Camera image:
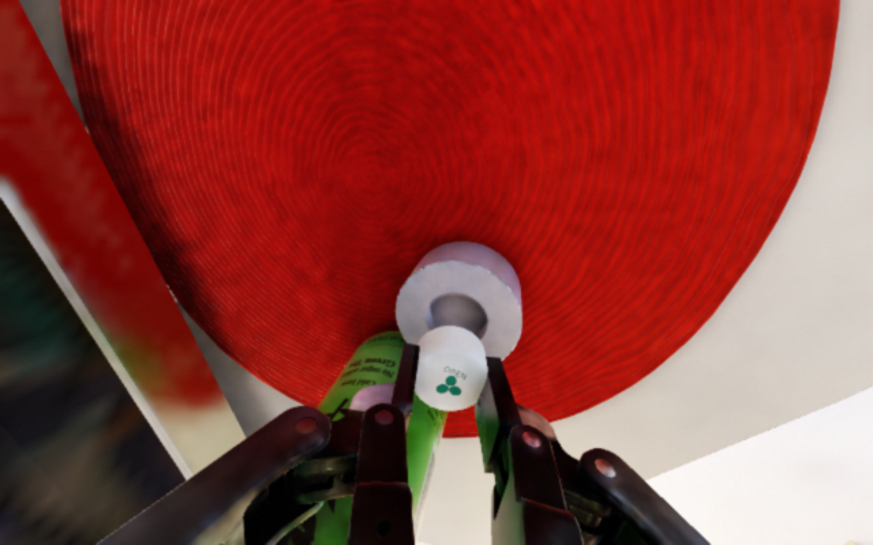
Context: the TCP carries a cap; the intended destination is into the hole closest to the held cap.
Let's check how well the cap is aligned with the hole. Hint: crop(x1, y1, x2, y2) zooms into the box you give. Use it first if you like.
crop(360, 250, 530, 420)
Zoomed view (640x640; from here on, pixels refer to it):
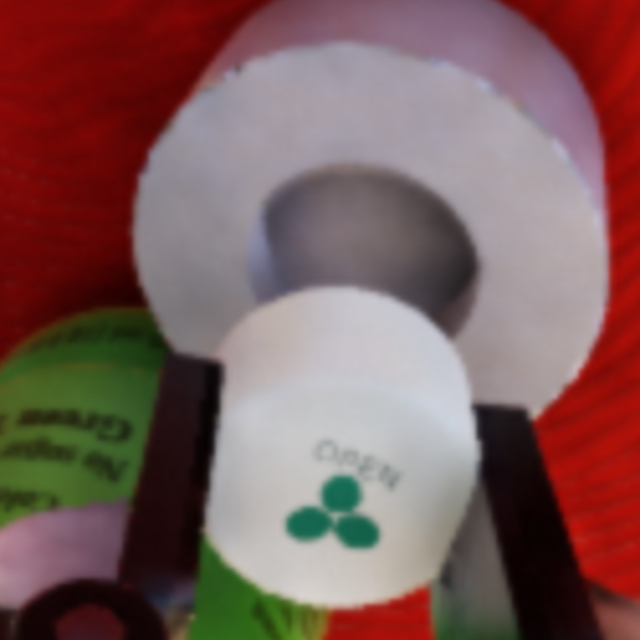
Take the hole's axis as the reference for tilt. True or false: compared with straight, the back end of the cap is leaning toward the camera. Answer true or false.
true
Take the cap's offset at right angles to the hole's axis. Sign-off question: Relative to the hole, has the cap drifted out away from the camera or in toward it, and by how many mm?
Out away from the camera, 2.6 mm
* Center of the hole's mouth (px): (359, 269)
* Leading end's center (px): (335, 396)
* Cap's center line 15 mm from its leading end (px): (338, 484)
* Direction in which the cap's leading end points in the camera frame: [0.02, -0.36, 0.93]
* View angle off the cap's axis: 36°
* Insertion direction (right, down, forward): [0.22, -0.39, 0.89]
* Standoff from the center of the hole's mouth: 22.7 mm
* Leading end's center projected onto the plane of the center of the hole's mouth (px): (366, 288)
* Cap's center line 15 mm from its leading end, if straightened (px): (309, 486)
